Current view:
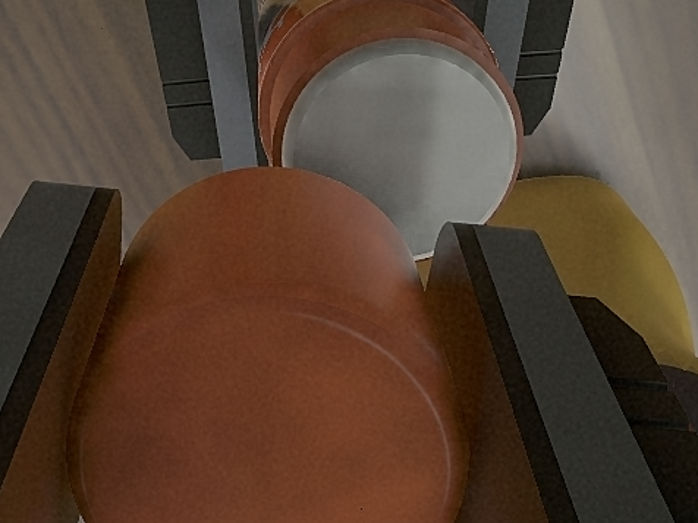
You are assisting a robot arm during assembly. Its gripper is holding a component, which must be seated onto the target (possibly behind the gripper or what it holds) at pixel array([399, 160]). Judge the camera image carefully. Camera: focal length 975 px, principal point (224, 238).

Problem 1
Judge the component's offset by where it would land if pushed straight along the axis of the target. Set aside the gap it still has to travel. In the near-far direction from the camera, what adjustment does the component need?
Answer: Move it nearer the camera.
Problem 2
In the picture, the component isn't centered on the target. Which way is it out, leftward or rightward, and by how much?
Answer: Leftward, 14.3 mm
